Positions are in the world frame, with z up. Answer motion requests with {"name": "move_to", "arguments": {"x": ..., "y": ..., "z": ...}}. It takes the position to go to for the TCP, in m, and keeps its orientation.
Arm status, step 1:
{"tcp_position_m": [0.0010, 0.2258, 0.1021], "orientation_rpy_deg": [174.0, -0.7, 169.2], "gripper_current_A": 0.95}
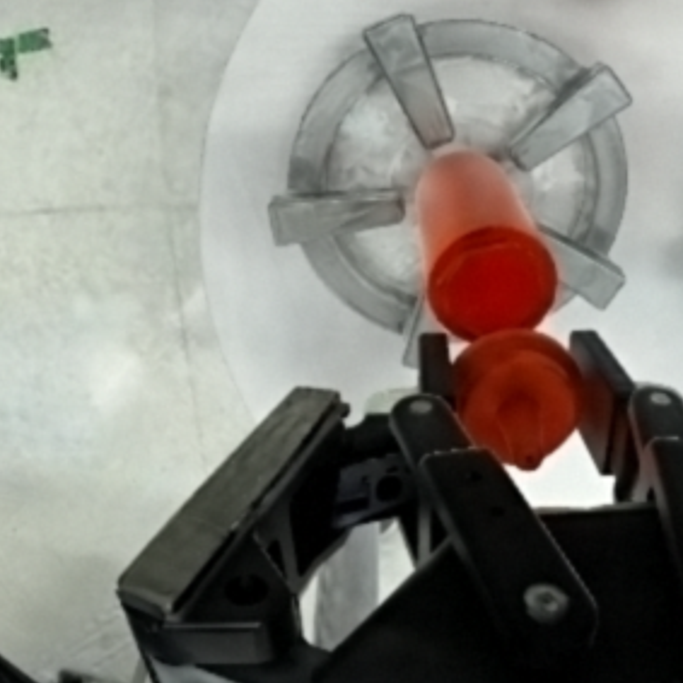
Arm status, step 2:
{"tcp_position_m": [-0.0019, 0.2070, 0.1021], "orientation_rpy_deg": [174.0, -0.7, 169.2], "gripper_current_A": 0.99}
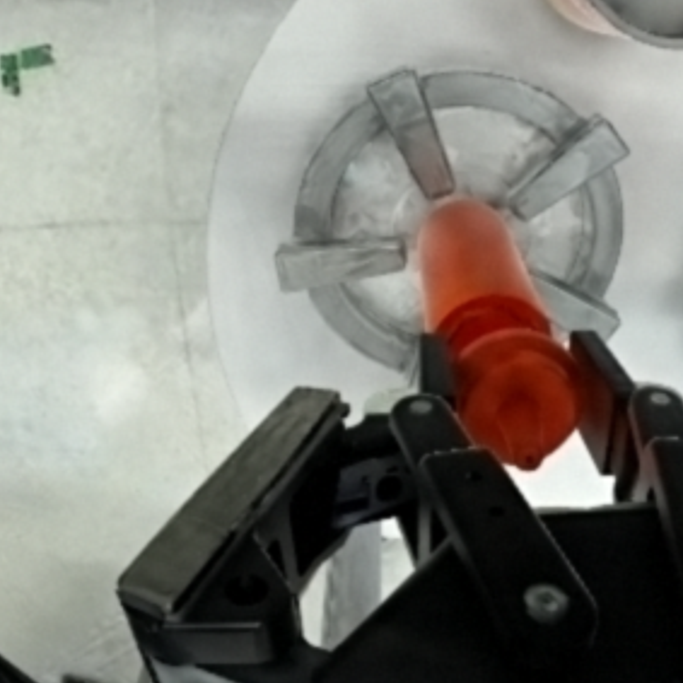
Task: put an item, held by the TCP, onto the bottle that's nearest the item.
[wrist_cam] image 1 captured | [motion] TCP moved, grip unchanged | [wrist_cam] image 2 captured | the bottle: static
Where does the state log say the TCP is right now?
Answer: [-0.0019, 0.2070, 0.1021]

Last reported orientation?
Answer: [174.0, -0.7, 169.2]

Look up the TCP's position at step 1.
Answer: [0.0010, 0.2258, 0.1021]
